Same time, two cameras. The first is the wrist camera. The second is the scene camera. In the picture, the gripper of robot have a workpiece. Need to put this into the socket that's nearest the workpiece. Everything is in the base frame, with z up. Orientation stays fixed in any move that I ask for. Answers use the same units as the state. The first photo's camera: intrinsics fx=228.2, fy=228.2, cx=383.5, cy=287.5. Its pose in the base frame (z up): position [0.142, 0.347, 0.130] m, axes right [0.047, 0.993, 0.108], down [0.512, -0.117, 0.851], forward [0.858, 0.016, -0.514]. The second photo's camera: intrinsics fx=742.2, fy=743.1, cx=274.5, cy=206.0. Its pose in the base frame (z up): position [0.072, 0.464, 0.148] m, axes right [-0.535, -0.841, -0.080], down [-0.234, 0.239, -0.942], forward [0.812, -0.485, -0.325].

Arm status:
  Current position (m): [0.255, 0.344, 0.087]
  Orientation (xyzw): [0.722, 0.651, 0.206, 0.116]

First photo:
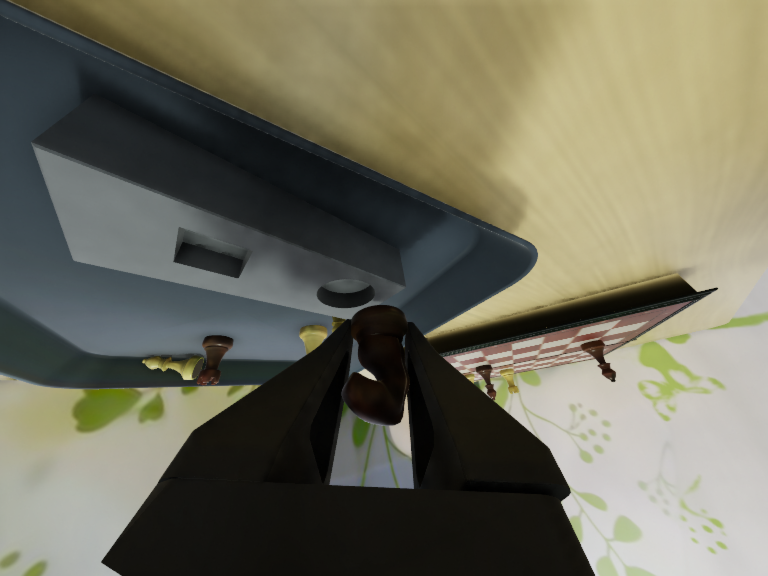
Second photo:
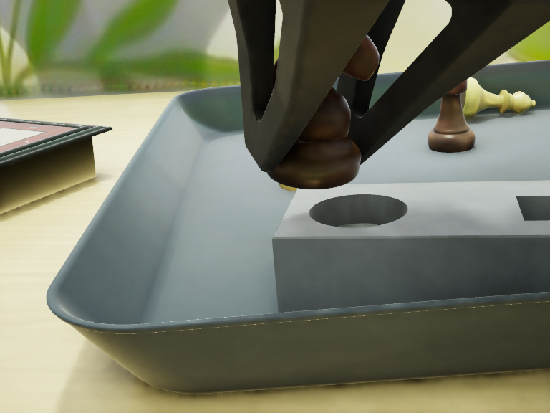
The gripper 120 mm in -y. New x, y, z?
[0.255, 0.224, 0.087]
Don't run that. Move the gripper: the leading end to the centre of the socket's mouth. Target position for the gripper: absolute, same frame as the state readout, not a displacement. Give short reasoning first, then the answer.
Now at [0.255, 0.344, 0.087]
Move by [-0.001, -0.016, -0.016]
x: 0.255 - 0.001 = 0.254
y: 0.344 - 0.016 = 0.328
z: 0.087 - 0.016 = 0.071
So: [0.254, 0.328, 0.071]
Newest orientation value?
[0.722, 0.651, 0.206, 0.116]
